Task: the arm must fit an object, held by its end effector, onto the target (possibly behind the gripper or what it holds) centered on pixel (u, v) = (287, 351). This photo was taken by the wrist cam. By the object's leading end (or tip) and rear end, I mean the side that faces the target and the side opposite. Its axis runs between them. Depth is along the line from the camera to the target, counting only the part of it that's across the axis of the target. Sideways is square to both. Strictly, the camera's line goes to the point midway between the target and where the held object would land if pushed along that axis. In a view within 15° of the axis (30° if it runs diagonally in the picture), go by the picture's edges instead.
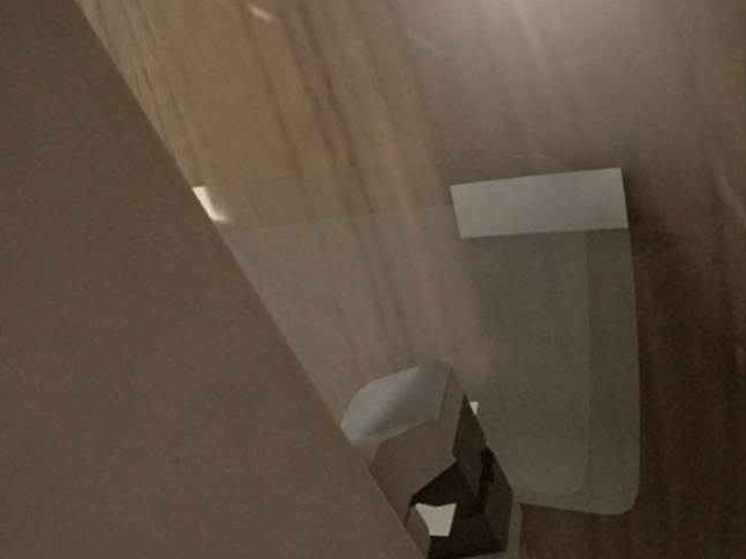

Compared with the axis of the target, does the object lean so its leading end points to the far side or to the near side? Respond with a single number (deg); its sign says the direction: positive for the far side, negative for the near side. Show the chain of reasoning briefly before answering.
Leading end at [246, 314]
10 mm back along its center line: [215, 331]
If it were straight, that would be at [215, 331]
The difference has a component of 0.4 px to the far side
At about 2.8 px/mm, that's 0.4 / 2.8 = 0.1 mm
Its rear end leans asin(0.1 / 10) = 1° that way, so its leading end points to the near side
Final answer: -1
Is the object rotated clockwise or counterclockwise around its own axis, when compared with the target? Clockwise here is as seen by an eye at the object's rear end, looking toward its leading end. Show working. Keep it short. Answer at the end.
Across its leading end, its midline runs from [216, 184] to [274, 429]
Matched to the target, that would run from [210, 185] to [280, 430]
So it's rolled about 4° clockwise
Final answer: Clockwise
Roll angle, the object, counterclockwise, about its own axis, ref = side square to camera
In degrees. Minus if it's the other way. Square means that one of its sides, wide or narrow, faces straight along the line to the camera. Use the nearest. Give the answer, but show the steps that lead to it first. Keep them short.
Across its leading end, its midline runs from [216, 184] to [274, 429]
Square to the camera, that would run from [185, 198] to [308, 429]
So it's rolled about 22° clockwise
Final answer: -22
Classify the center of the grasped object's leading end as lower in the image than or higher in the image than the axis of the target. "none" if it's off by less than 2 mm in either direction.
Higher
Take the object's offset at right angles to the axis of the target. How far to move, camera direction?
2.5 mm toward the camera.
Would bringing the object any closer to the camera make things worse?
No
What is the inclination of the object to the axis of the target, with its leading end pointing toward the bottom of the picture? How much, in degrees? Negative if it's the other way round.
1
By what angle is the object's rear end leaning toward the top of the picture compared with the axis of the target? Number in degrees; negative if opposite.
1
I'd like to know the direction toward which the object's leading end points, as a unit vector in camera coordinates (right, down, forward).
[0.63, -0.38, 0.68]
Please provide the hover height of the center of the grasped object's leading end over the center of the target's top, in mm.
2.6
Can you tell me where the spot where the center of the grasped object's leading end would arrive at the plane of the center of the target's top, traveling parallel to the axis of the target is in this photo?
[254, 310]
